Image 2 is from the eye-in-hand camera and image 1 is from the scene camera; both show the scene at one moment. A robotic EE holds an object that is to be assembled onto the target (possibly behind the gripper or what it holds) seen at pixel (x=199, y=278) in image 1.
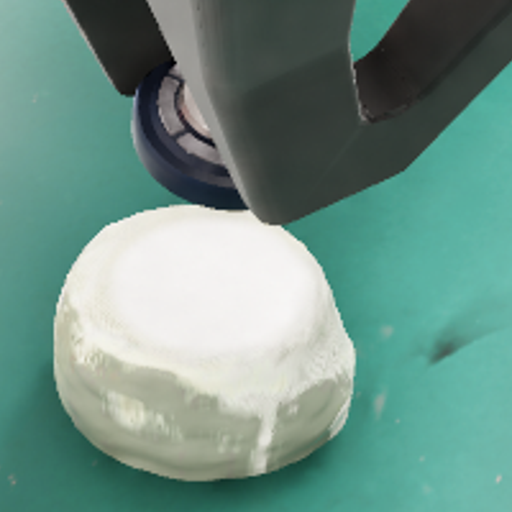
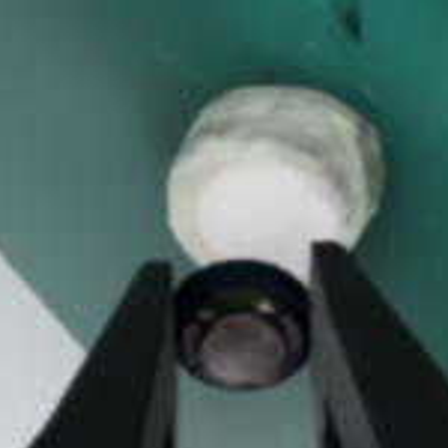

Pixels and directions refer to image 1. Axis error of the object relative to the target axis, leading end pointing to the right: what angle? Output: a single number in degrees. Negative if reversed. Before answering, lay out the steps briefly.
Leading end at [228, 135]
10 mm back along its center line: [246, 58]
If it were straight, that would be at [230, 39]
The difference has a component of 16.0 px to the right
At about 12.64 px/mm, that's 16.0 / 12.64 = 1.3 mm
Its rear end leans asin(1.3 / 10) = 7° that way, so its leading end points to the left
=> -7
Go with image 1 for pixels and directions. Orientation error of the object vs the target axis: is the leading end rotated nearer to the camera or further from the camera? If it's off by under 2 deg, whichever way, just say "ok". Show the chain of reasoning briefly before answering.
If it were straight, the object would be seen about 50° from end-on
It's seen about 39° from end-on
Its rear end leans 50 - 39 = 11° nearer to the camera, so its leading end points further from the camera
=> further
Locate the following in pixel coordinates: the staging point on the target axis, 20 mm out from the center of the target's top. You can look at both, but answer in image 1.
[201, 103]
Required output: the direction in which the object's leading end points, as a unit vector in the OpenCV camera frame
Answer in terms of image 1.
[-0.27, 0.63, 0.73]
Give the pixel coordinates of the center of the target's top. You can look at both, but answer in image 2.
[259, 229]
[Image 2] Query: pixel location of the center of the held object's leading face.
[241, 316]
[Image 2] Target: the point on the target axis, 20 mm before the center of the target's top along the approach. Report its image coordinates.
[223, 350]
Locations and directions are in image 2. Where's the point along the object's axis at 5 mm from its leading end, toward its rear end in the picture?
[242, 352]
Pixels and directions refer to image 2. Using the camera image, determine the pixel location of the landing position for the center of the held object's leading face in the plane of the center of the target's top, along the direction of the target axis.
[269, 218]
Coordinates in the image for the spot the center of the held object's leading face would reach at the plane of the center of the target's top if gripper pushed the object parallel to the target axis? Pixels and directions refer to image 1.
[224, 279]
